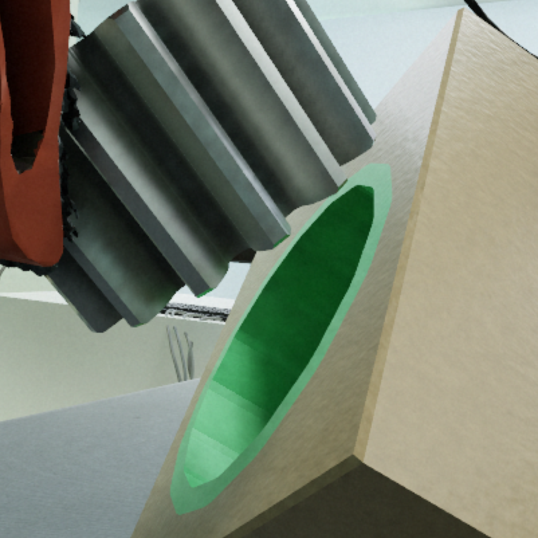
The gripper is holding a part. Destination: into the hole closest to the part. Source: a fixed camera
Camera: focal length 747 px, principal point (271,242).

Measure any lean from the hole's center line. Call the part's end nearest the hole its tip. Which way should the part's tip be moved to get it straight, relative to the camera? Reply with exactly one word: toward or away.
toward

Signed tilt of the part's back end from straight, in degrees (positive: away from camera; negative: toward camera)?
-11°

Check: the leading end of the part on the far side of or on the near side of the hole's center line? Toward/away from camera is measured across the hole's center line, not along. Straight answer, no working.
Near side

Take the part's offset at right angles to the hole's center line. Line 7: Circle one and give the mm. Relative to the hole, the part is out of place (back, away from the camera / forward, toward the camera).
Forward, toward the camera, 4.8 mm

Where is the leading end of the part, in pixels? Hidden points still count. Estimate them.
(227,215)

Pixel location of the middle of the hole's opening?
(274,327)

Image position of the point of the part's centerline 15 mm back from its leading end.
(153,112)

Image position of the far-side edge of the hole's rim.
(251,306)

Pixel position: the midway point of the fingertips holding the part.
(160,126)

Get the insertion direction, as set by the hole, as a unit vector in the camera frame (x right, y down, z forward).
[0.84, 0.52, 0.16]

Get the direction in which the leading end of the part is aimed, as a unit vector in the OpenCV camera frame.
[0.55, 0.77, 0.31]

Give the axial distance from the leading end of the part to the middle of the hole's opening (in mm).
13.3

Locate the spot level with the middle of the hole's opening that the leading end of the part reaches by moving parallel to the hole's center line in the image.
(318,271)

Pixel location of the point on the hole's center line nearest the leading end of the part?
(186,274)
